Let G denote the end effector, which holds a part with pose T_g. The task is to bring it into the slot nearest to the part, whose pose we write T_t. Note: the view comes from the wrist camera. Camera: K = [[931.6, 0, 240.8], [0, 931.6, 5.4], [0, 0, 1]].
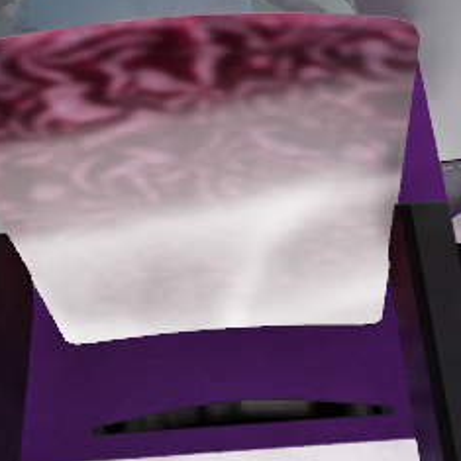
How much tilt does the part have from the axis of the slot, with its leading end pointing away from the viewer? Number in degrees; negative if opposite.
-1

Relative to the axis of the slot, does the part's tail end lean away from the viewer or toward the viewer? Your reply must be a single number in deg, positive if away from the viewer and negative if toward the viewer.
1

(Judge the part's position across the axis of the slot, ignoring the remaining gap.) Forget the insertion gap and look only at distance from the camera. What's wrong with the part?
Too far from the camera.

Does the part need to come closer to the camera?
Yes.

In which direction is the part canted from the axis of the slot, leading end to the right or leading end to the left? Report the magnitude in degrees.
Left, 1°

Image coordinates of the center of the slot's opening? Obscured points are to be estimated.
(242, 412)

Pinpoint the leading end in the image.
(224, 330)

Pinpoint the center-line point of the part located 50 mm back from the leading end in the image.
(197, 192)

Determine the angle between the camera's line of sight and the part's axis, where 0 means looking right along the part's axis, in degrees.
22°

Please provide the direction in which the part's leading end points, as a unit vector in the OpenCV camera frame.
[0.06, 0.65, 0.76]

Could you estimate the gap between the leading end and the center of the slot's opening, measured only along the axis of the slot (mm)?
39 mm

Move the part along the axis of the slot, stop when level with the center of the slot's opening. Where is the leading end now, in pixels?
(240, 398)
